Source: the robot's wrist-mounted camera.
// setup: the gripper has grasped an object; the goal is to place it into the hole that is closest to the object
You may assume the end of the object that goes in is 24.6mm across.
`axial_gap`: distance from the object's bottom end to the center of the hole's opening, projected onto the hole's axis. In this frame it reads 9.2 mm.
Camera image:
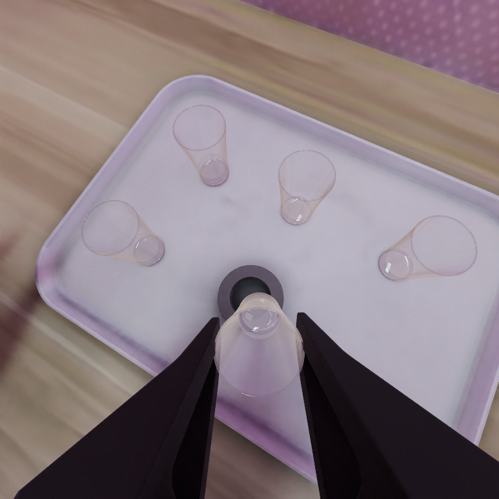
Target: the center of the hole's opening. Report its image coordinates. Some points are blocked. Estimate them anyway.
(250, 297)
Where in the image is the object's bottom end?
(259, 312)
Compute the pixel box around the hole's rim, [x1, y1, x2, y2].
[229, 276, 271, 318]
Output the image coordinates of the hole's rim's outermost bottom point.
(250, 318)
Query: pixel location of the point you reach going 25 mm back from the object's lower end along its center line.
(258, 326)
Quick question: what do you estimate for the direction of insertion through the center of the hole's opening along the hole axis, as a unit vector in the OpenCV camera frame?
[0.05, 0.25, 0.97]
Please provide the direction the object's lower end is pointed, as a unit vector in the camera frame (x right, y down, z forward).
[0.05, -0.03, 1.00]
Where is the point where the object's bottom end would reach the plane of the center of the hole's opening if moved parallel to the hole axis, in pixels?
(259, 313)
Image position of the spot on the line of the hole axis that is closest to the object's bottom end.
(249, 296)
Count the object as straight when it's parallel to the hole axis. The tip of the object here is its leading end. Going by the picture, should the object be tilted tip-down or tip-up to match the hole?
tip-down
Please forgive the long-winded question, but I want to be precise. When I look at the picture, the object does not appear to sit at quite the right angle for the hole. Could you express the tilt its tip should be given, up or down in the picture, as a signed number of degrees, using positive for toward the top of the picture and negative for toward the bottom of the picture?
-16.4°
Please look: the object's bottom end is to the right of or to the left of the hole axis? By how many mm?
5.6 mm right
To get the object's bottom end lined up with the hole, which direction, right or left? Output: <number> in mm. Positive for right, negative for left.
-5.6
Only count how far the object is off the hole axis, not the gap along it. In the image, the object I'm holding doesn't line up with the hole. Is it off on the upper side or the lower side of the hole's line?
lower
